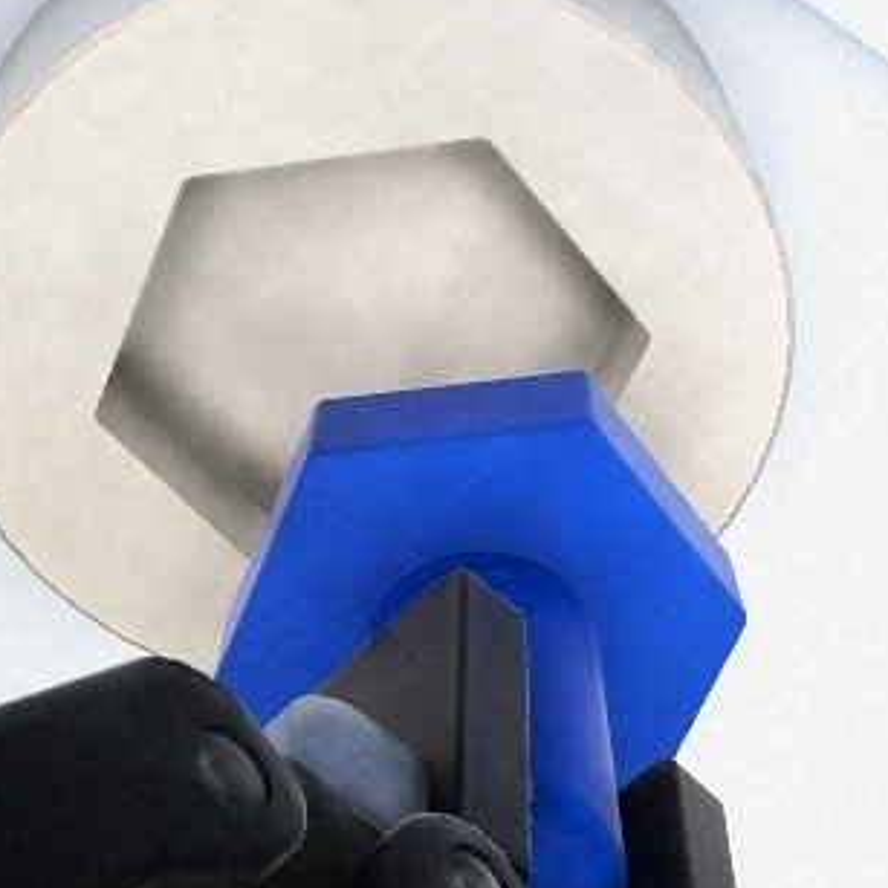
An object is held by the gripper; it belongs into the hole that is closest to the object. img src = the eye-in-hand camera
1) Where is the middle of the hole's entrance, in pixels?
(375, 377)
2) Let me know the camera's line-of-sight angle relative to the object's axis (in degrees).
27°
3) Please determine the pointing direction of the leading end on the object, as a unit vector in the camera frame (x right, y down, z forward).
[-0.08, -0.43, 0.90]
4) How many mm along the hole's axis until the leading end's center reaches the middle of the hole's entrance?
16.4 mm
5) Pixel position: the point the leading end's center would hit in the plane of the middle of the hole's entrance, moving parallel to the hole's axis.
(469, 496)
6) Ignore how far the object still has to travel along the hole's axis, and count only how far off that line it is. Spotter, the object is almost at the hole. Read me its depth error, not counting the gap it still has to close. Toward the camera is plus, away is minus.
-16.1 mm
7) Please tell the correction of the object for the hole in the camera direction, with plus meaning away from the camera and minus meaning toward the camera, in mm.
-16.1 mm
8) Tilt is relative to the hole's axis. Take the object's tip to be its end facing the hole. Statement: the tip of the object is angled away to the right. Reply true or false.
true
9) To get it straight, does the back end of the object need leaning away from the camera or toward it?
Away from the camera
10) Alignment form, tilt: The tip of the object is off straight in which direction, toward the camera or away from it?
The tip is off straight by 11° away from the camera.
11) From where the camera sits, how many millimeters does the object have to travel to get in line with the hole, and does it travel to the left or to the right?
8.9 mm, to the left
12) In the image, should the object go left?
Yes
